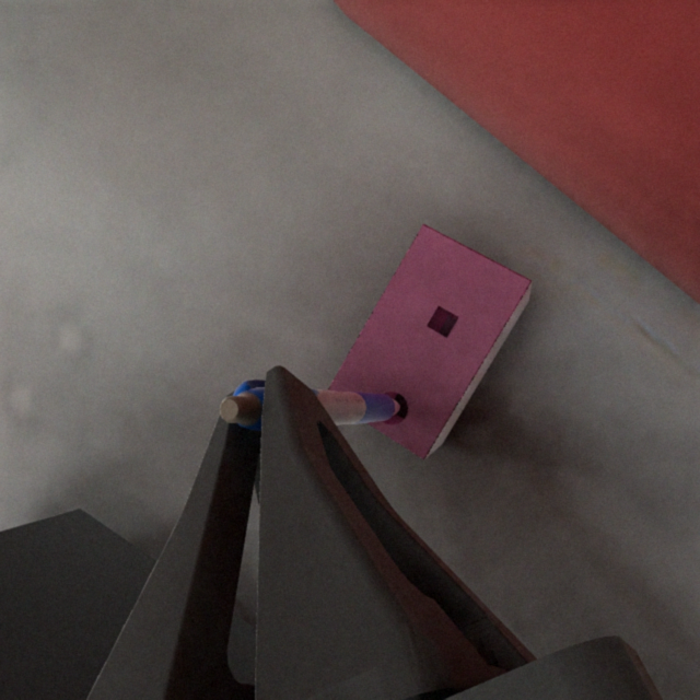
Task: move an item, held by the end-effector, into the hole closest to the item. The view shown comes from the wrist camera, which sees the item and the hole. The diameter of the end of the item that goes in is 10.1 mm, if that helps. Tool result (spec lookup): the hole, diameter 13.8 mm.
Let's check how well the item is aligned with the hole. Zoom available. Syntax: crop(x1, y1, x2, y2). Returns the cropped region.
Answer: crop(340, 350, 450, 460)
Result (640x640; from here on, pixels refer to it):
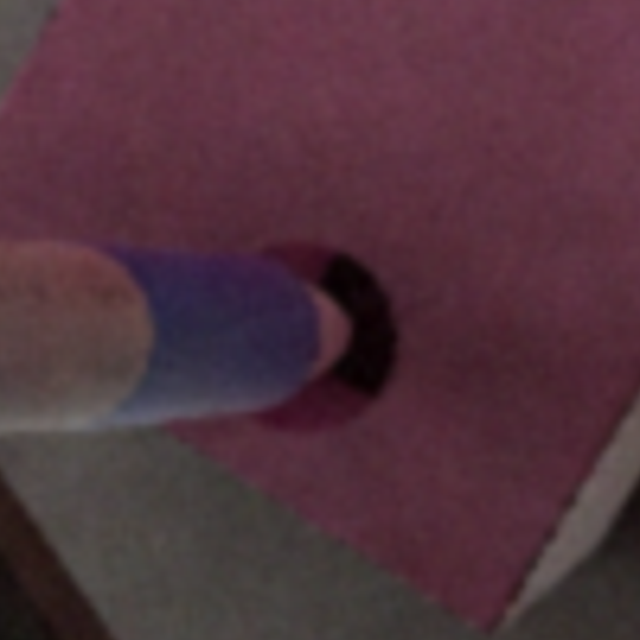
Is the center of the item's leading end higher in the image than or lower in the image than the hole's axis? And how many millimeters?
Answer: higher, 1 mm
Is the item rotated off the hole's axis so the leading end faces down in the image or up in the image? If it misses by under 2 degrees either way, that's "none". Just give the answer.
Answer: down
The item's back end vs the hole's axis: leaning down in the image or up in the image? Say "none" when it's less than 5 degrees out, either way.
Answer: none
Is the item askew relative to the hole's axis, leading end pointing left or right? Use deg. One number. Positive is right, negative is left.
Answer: 2
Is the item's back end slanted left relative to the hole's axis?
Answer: yes
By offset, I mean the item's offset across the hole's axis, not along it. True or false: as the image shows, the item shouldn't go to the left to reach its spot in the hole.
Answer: False
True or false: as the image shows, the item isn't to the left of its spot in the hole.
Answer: True
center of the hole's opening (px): (300, 337)
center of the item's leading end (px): (320, 331)
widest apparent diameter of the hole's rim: 197 px
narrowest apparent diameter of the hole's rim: 188 px
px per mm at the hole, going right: 13.8
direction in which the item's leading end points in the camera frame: [0.30, 0.09, 0.95]
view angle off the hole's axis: 12 degrees
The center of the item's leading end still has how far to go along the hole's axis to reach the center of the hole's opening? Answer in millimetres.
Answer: Unclear when looking along the axis: probably 0 to 13 mm. A side view would help.
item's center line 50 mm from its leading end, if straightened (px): (145, 370)
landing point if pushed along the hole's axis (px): (328, 329)
